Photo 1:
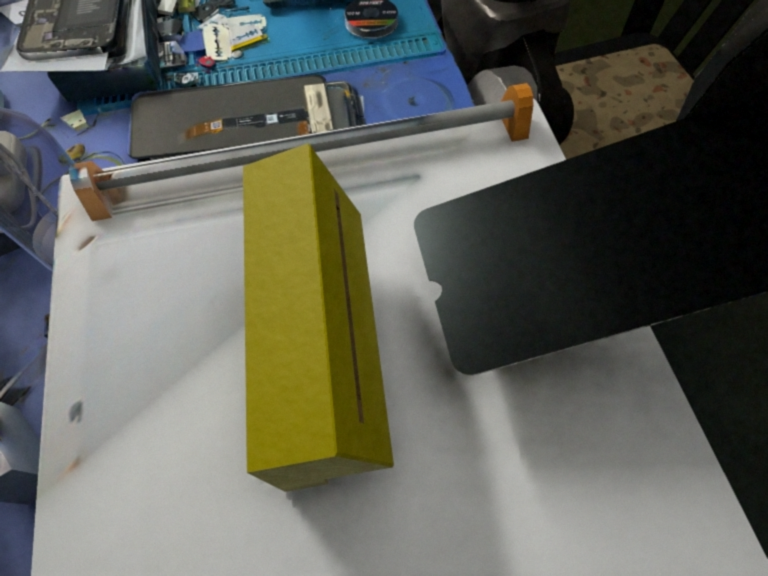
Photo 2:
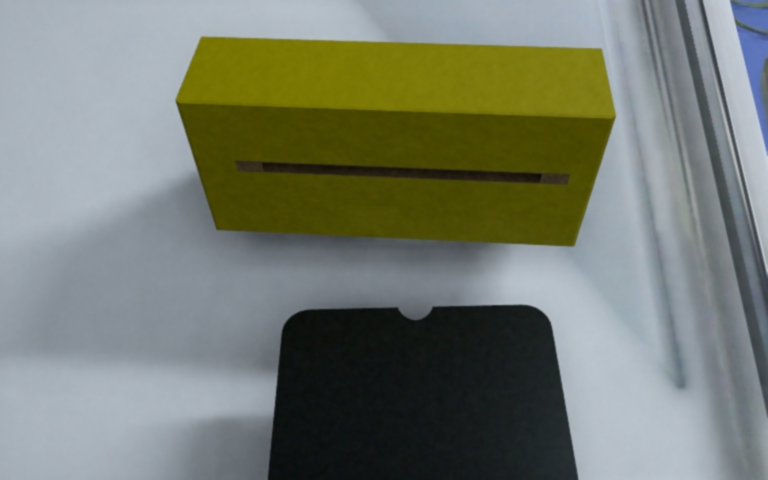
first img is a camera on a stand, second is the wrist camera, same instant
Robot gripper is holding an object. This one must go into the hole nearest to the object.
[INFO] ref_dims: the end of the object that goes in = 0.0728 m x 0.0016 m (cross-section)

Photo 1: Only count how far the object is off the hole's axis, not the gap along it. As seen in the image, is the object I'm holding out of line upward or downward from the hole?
downward

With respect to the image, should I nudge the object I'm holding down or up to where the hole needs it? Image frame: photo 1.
up

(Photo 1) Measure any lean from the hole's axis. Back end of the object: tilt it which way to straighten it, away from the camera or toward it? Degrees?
Toward the camera, 4°

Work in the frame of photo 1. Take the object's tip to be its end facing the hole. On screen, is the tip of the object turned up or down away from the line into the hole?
down

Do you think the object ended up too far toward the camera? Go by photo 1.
No
